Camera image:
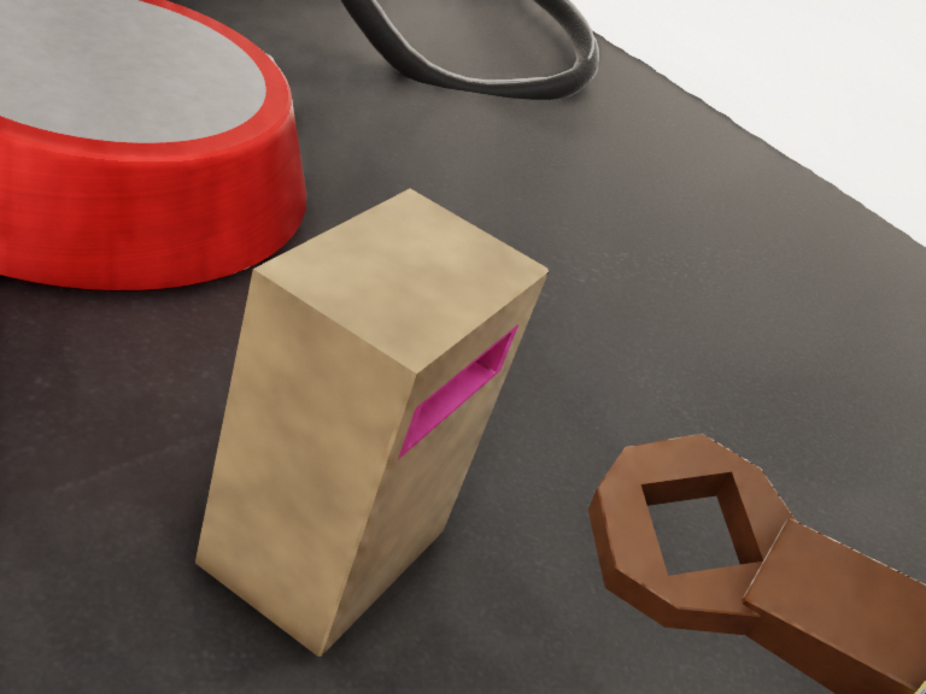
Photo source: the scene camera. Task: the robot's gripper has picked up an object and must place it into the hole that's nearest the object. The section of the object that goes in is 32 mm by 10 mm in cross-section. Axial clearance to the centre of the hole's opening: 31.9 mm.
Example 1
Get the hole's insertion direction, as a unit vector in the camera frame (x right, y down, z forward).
[-0.82, -0.51, 0.28]
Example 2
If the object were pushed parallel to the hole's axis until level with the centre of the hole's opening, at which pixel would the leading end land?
(463, 387)
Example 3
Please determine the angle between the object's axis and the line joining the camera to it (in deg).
85
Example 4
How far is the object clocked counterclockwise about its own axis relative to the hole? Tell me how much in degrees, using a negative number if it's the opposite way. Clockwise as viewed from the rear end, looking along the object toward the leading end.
22
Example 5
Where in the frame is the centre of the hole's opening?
(462, 387)
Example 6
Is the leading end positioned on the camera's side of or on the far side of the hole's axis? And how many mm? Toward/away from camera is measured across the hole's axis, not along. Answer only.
0.5 mm to the far side
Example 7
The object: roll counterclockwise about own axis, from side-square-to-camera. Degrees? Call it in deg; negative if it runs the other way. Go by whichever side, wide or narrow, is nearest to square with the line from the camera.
-28
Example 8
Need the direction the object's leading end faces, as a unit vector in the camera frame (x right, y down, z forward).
[-0.82, -0.50, 0.27]
